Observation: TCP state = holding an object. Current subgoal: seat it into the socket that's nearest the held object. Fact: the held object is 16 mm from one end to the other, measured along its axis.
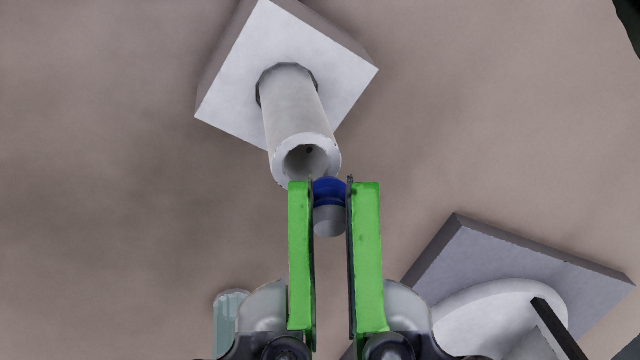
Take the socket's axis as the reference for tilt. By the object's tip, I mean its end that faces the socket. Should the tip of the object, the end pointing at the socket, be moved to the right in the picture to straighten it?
No
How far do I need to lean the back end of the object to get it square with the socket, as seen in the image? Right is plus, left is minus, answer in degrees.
11°
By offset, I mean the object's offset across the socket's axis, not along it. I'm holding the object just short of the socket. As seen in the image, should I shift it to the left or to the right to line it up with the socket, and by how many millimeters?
To the left, 4.5 mm
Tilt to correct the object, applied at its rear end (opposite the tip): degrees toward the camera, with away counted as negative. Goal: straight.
15°
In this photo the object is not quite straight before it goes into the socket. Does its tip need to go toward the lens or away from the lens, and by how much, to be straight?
Away from the lens, 15°
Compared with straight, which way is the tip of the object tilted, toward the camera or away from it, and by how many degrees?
Toward the camera, 15°
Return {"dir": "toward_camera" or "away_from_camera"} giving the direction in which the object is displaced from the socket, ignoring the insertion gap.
{"dir": "away_from_camera"}
